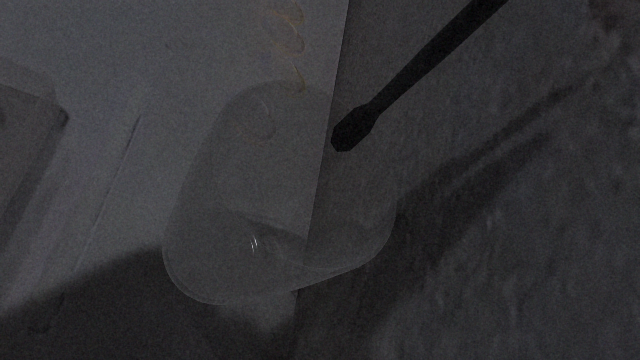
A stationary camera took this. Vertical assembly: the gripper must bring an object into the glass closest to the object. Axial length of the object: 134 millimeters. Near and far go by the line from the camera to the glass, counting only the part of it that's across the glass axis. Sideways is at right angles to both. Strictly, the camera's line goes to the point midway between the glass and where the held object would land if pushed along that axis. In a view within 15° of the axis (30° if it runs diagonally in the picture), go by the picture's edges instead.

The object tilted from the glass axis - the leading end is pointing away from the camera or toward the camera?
toward
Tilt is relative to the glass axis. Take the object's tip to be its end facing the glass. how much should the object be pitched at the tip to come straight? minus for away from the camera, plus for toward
-7.9°
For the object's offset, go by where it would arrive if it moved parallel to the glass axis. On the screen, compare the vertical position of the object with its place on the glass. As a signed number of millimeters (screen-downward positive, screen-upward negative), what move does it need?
+1.1 mm
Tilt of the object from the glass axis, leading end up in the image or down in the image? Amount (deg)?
down, 1.0 degrees
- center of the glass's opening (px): (314, 168)
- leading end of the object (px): (333, 146)
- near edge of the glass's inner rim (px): (246, 228)
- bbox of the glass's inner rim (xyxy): [215, 83, 394, 268]
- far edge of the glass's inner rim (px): (364, 124)
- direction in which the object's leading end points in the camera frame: [-0.56, 0.49, 0.67]
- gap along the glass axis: 0.0130 m
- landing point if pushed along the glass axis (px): (313, 165)
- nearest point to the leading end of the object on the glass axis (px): (335, 149)
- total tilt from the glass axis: 8.0 degrees
